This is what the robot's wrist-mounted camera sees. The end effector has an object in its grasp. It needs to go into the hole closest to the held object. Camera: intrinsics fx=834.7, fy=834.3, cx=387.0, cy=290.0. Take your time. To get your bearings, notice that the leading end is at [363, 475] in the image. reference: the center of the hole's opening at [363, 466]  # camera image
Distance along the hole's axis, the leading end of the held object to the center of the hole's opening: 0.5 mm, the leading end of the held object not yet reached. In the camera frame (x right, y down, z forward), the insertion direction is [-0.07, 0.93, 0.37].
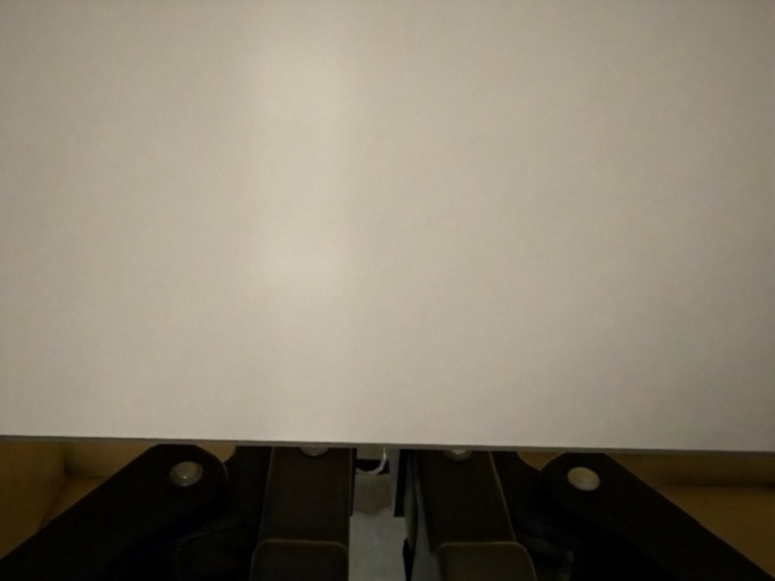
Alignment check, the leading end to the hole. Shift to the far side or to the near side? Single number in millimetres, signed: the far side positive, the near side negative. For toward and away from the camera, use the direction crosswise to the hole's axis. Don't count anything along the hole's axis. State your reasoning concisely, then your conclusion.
Leading end at [363, 475], hole at [363, 466]
Gap along the axis ≈ 0.5 mm
Pushed straight in, it lands at [363, 477]
Its miss has a component of 11.2 px to the near side
Scale that way ≈ 2.66 px/mm
Offset = 11.2 / 2.66 = 4.2 mm
=> 4.2

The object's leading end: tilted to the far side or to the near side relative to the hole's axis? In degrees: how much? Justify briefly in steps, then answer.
If it were straight, the object would be seen about 56° from end-on
It's seen about 63° from end-on
Its back end leans 63 - 56 = 7° to the far side, so its leading end points to the near side
=> 7° to the near side
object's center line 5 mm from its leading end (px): [364, 454]
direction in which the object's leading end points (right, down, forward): [-0.07, 0.97, 0.24]
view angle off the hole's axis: 56°
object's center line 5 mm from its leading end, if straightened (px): [364, 455]
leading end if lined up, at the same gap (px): [363, 464]
